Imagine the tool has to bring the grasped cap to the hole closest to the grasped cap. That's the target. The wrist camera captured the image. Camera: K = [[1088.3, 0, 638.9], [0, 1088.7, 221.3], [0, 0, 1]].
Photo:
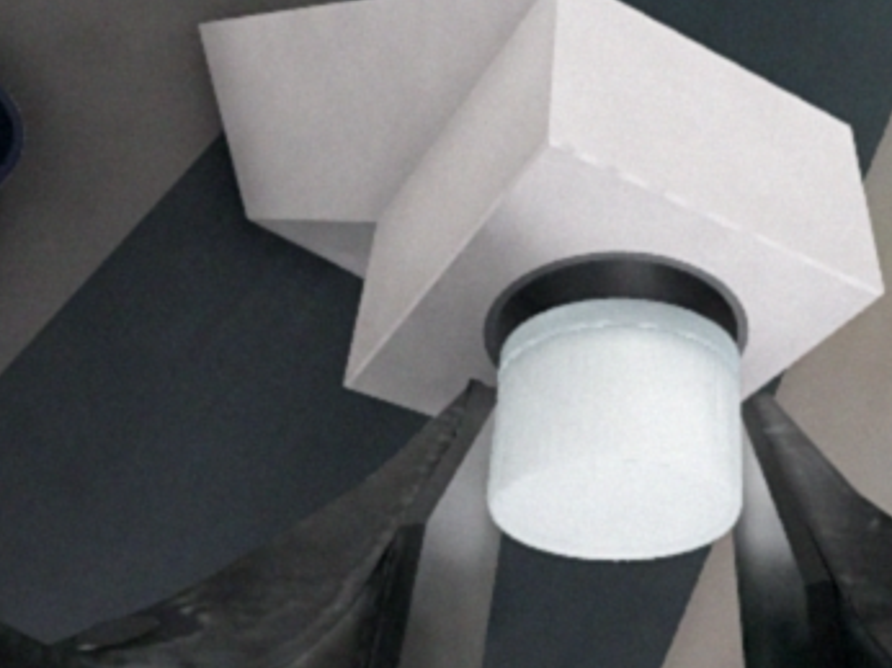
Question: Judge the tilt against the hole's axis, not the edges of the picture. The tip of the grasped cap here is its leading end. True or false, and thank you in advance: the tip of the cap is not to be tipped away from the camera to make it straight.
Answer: False

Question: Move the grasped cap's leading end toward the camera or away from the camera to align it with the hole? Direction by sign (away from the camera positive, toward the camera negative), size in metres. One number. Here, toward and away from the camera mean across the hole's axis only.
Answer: -0.0019

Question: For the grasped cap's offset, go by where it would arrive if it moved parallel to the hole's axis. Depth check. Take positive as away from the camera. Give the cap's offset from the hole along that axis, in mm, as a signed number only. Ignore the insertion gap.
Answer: +1.9

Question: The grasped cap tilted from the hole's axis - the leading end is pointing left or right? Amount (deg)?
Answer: right, 1°
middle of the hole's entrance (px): [615, 339]
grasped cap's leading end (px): [619, 366]
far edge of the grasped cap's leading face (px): [619, 422]
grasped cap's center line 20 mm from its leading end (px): [615, 509]
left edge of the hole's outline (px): [491, 338]
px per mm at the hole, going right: 7.5
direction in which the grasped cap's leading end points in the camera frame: [0.01, -0.79, 0.61]
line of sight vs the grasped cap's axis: 60°
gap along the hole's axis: 0.0030 m
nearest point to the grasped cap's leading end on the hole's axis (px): [615, 357]
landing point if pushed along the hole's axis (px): [619, 347]
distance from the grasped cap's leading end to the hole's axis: 0.0019 m
